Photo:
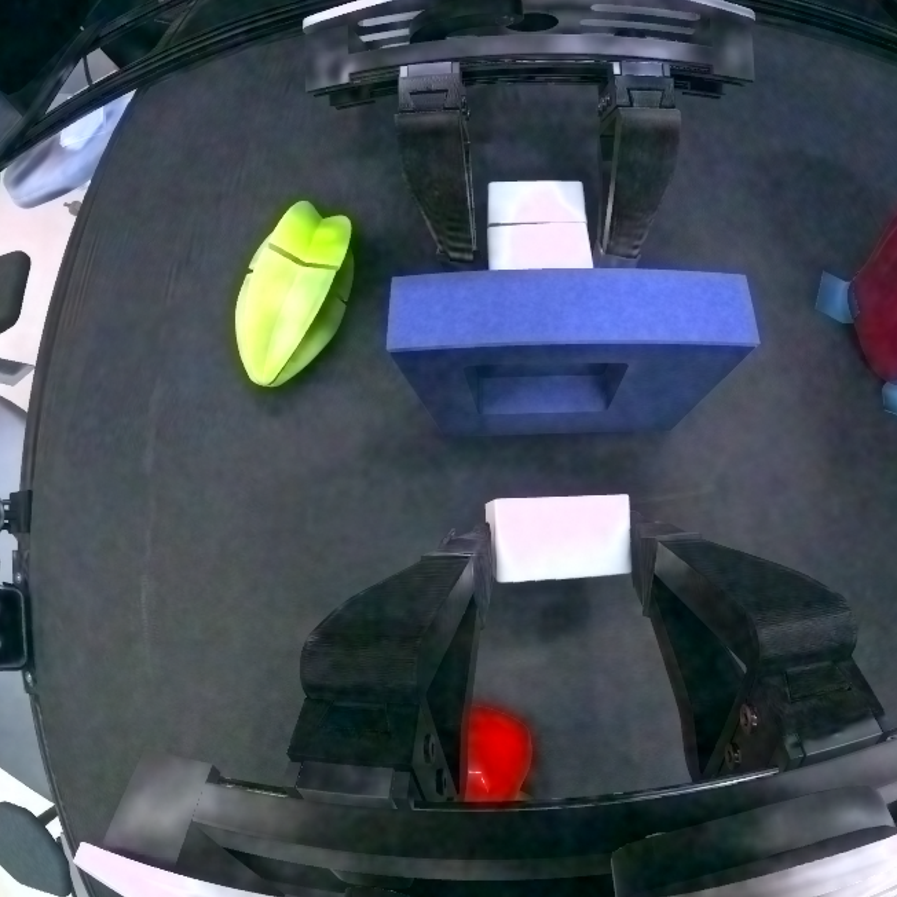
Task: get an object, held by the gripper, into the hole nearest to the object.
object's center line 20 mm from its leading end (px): (554, 566)
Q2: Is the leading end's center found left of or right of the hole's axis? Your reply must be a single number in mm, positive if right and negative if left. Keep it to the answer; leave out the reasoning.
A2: 0.5
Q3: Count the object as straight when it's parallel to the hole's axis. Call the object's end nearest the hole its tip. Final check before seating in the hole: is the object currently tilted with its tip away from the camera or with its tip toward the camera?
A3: It is tilted with its tip 5° toward the camera.
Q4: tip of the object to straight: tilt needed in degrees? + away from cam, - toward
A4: +5°
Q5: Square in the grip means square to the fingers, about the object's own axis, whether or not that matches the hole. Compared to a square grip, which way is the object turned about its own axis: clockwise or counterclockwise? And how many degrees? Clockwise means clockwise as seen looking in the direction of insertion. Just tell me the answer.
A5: clockwise, 9°
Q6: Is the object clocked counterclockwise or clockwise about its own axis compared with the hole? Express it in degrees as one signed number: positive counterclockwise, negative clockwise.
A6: -8
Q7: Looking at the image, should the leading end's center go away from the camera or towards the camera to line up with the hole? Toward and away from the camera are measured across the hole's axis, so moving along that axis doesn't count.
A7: towards
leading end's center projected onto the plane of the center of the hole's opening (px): (547, 400)
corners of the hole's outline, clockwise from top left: (462, 366), (631, 361), (606, 411), (478, 415)
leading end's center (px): (551, 499)
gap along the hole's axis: 30.5 mm
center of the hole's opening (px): (544, 391)
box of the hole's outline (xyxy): [462, 361, 631, 415]
